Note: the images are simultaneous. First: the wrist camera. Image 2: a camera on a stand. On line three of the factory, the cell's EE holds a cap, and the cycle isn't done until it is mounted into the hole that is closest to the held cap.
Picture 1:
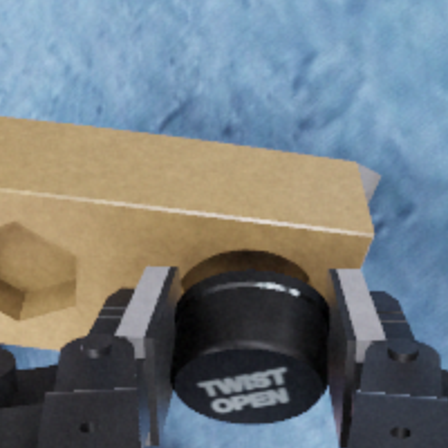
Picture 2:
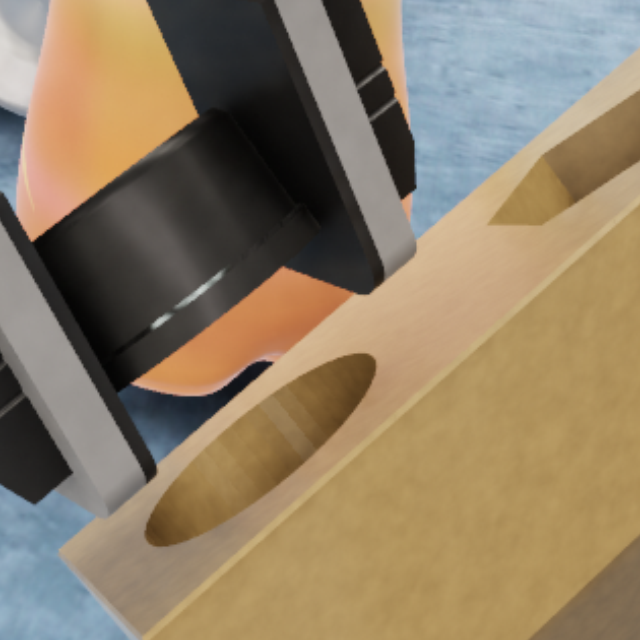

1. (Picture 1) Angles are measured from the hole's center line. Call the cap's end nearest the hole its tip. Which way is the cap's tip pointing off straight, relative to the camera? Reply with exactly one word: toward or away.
toward
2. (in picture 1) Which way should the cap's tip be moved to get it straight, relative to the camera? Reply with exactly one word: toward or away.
away
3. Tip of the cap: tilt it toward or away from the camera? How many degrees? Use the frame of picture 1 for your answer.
Away, 6°
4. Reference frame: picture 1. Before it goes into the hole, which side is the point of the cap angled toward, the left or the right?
It's angled toward the right.
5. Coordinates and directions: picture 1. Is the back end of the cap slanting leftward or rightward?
It slants leftward.
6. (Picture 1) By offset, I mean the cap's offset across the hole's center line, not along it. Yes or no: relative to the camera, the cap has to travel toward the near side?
No
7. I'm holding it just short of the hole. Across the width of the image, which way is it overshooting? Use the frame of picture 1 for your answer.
To the right.
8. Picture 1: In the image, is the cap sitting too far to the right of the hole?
Yes
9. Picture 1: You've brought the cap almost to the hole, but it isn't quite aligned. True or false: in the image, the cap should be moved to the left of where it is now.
True
